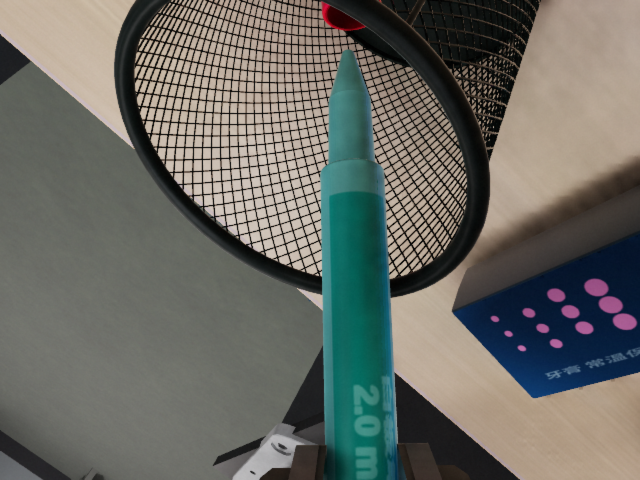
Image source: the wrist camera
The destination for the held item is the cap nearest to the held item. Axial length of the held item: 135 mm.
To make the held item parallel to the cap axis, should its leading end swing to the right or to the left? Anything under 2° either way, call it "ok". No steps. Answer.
Left
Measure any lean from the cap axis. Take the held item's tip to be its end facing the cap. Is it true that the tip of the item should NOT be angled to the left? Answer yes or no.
no
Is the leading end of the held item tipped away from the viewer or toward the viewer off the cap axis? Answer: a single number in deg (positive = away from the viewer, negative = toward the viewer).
0
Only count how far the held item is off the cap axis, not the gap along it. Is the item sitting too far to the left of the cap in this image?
Yes
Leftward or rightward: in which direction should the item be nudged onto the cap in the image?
Rightward
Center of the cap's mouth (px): (352, 12)
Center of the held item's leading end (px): (347, 51)
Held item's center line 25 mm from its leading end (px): (350, 135)
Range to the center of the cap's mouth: 19.8 cm
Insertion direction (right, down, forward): [-0.08, -0.94, 0.34]
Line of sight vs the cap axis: 52°
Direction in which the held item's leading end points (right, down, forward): [-0.02, -0.95, 0.32]
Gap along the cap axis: 1.24 cm
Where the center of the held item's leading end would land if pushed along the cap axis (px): (343, 13)
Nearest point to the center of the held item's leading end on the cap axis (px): (356, 51)
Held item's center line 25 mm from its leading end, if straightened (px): (357, 134)
